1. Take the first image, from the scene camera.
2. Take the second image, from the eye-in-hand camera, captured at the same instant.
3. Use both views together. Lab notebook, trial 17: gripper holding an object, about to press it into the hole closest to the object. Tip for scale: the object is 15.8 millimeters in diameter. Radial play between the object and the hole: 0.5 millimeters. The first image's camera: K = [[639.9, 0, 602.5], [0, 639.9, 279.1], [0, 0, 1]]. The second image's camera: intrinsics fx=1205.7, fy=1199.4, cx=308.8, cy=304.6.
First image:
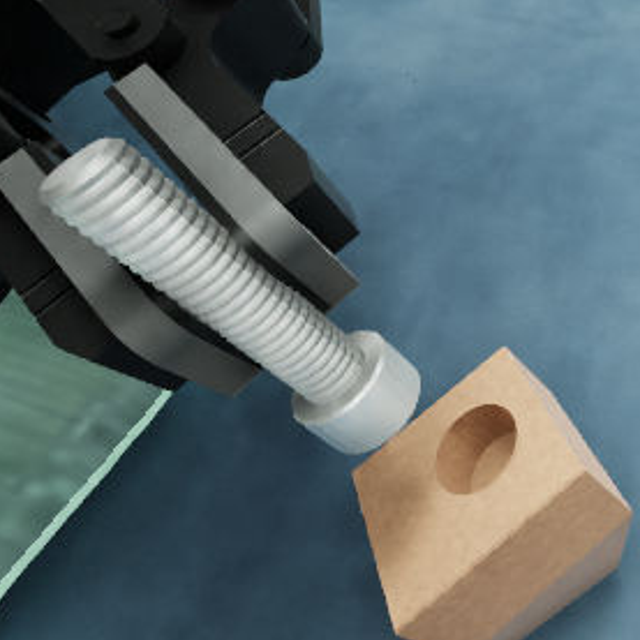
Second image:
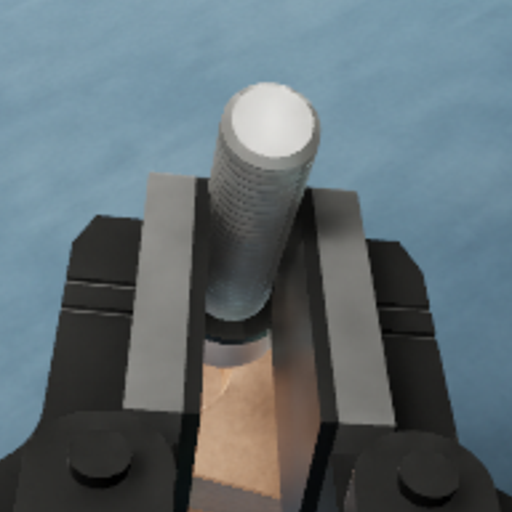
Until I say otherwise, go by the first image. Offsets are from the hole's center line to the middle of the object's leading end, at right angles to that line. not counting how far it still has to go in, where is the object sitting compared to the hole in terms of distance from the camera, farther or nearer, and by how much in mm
farther, 1 mm
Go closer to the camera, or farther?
Closer.
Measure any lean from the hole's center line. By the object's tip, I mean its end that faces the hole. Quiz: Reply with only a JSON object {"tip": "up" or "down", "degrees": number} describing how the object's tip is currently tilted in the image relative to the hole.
{"tip": "down", "degrees": 3}
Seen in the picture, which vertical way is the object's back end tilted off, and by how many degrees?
Up, 3°
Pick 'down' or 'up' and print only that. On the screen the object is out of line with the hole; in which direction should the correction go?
up
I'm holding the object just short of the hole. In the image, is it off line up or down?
down
